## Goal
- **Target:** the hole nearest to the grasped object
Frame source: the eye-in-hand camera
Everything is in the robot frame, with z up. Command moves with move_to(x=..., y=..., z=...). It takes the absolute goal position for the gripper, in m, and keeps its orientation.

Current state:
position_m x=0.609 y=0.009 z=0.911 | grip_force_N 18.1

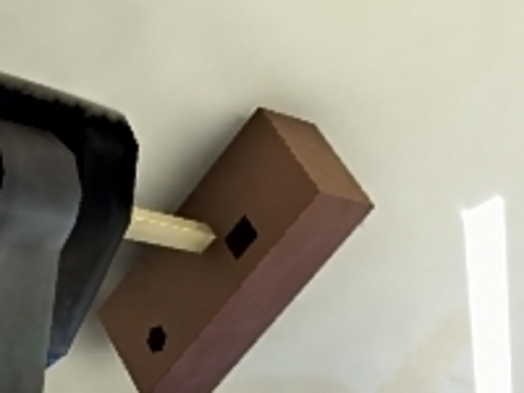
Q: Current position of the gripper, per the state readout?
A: x=0.609 y=0.009 z=0.911
